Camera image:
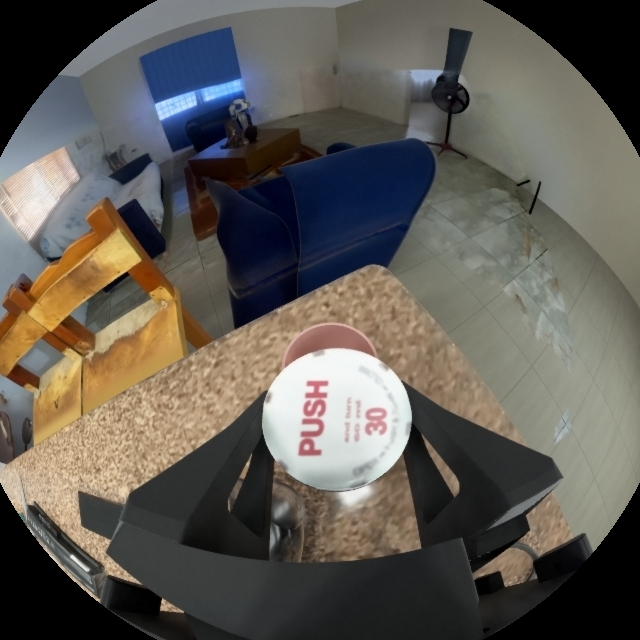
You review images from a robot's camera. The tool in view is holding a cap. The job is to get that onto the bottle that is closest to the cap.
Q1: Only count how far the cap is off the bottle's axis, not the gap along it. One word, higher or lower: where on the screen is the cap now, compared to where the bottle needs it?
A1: lower

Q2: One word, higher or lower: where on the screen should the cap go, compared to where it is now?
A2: higher

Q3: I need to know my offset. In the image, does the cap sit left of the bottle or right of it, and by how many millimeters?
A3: Right of it, 3 mm

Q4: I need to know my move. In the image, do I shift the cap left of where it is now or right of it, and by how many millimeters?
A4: Left of it, 3 mm

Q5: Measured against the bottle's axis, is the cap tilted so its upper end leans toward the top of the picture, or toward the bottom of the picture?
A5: up

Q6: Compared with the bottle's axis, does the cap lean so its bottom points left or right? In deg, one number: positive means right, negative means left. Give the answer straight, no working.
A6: -1
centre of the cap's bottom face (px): (336, 422)
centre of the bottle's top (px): (330, 364)
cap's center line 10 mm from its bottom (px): (336, 416)
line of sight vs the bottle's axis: 21 degrees
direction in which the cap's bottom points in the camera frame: [0.07, 0.60, 0.80]
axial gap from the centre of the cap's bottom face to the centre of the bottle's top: 12 mm
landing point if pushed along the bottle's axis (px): (337, 425)
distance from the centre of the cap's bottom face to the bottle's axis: 31 mm
